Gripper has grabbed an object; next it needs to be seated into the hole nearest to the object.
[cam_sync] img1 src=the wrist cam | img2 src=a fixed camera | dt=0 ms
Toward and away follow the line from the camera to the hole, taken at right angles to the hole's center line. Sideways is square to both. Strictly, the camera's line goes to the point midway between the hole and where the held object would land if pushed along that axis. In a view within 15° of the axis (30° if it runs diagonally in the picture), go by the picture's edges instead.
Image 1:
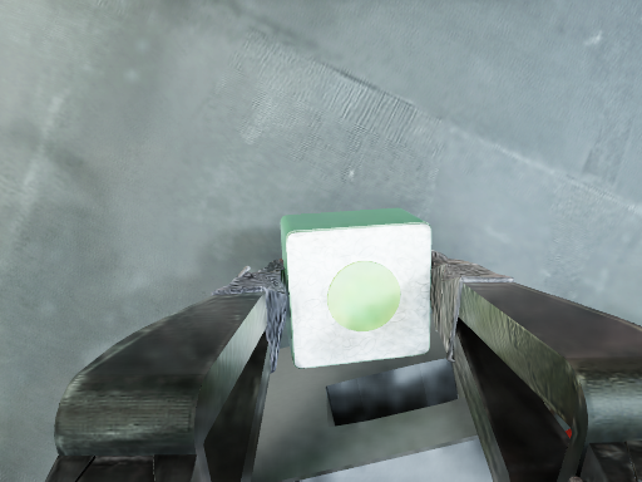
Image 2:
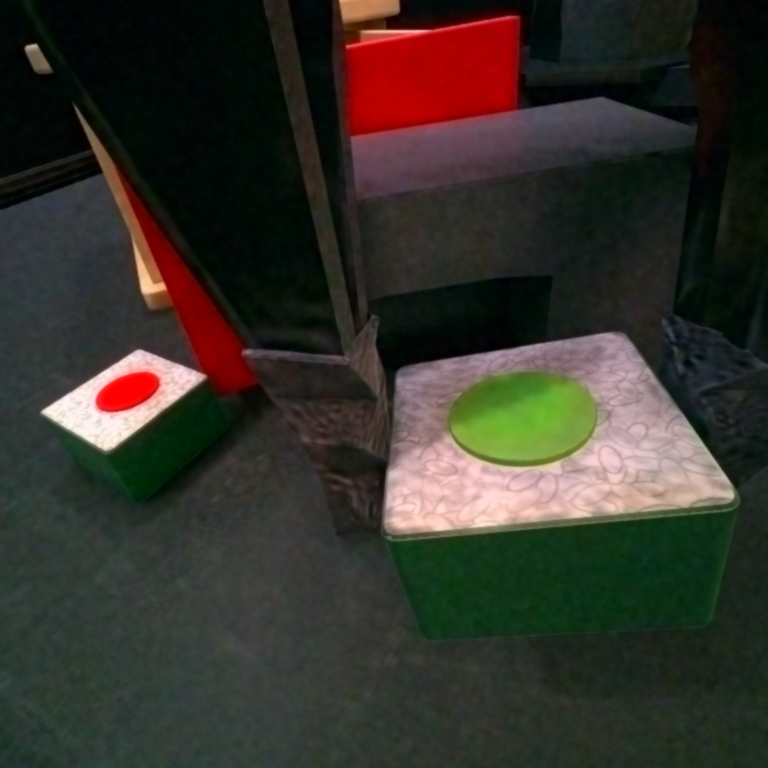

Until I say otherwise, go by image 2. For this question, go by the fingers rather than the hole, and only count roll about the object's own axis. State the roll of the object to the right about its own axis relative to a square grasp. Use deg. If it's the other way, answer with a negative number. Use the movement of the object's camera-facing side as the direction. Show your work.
Across its leading end, its midline runs from (408, 414) to (622, 383)
Square in the fingers, that would run from (406, 400) to (620, 398)
So it's rolled about 10° to the left
So: -10

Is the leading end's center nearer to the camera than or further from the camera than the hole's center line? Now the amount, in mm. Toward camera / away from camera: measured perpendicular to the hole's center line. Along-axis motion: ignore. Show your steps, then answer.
Image 2: leading end at (511, 399), hole at (446, 346)
Image 1: leading end at (354, 344), hole at (395, 389)
Let g be the gap along the axis, d the offset away from image 2's camera, and s the offset to the right in image 2
s ≈ 6.9 mm
In image 2 it looks 13.1 mm out along the axis: 0.59 g + 0.81 d - 0.05 s = 13.1
In image 1 it looks 14.2 mm out along the axis: 0.89 g + 0.42 d - 0.18 s = 14.2
Solving: g = 14.5 mm, d = 6.0 mm
So: further, 6.0 mm

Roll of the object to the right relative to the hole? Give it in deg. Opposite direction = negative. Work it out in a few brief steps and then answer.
Across its leading end, its midline runs from (408, 414) to (622, 383)
Matched to the hole, that would run from (407, 405) to (621, 393)
So it's rolled about 6° to the left
So: -6

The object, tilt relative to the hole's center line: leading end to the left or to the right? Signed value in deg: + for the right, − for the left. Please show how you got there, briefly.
Leading end at (511, 399)
30 mm back along its center line: (545, 536)
If it were straight, that would be at (585, 544)
The difference has a component of 33.7 px to the left
At about 7.92 px/mm, that's 33.7 / 7.92 = 4.3 mm
Its rear end leans asin(4.3 / 30) = 8° that way, so its leading end points to the right
So: +8

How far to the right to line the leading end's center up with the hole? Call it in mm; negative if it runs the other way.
-6.9

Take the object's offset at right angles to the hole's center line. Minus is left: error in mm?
6.9 mm

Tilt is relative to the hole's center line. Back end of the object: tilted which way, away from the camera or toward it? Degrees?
Toward the camera, 8°

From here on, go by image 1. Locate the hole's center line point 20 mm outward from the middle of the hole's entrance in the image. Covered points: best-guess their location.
(381, 324)

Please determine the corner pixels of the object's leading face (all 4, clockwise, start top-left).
(286, 336), (405, 323), (430, 354), (294, 370)

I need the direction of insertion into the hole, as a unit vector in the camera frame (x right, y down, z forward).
[0.22, 0.96, 0.17]

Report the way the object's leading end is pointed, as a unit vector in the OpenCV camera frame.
[0.04, 0.97, 0.25]

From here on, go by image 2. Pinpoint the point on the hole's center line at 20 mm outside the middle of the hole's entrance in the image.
(472, 412)

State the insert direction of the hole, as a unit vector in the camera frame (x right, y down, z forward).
[-0.12, -0.60, 0.79]

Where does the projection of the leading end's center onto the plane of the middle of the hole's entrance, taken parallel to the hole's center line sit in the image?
(488, 354)

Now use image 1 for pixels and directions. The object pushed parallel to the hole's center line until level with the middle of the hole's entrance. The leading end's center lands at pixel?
(364, 390)

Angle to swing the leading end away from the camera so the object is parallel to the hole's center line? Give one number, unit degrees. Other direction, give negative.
-4
